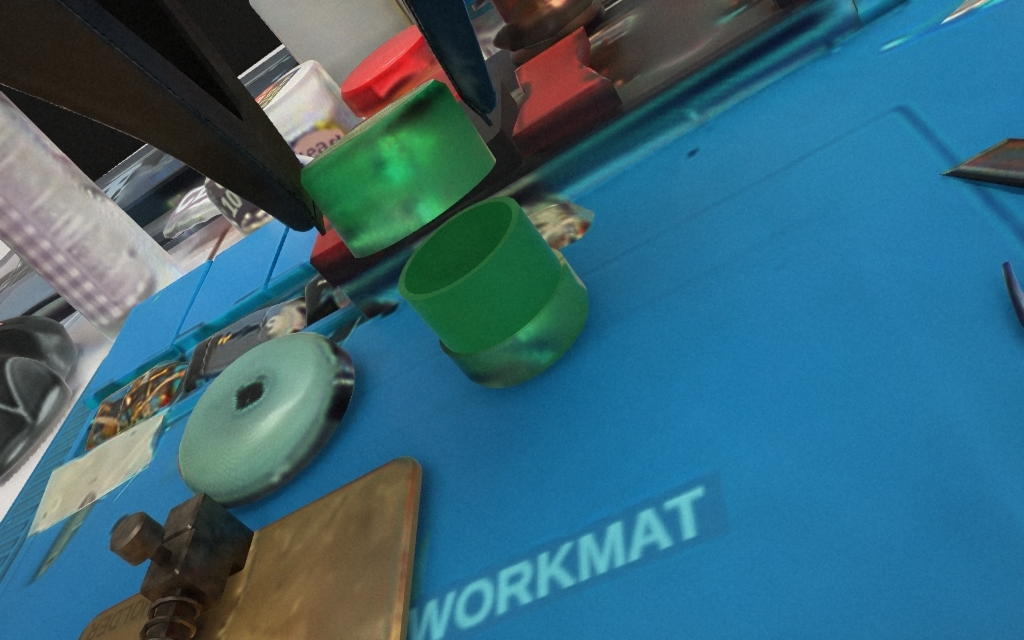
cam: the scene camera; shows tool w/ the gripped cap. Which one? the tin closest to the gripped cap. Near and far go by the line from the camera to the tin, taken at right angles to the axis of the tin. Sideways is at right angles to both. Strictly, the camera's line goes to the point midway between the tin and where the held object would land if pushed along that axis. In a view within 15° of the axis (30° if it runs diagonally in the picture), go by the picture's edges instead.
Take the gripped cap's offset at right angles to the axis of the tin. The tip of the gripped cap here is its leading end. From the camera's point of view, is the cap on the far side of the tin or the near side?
The far side

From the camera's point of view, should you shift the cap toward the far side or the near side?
The near side

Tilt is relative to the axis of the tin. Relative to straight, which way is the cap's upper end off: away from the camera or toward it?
Its upper end is off away from the camera.

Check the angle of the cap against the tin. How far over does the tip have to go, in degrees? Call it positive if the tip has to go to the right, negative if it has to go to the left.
+4°

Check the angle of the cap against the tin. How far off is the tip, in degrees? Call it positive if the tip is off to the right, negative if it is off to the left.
-4°
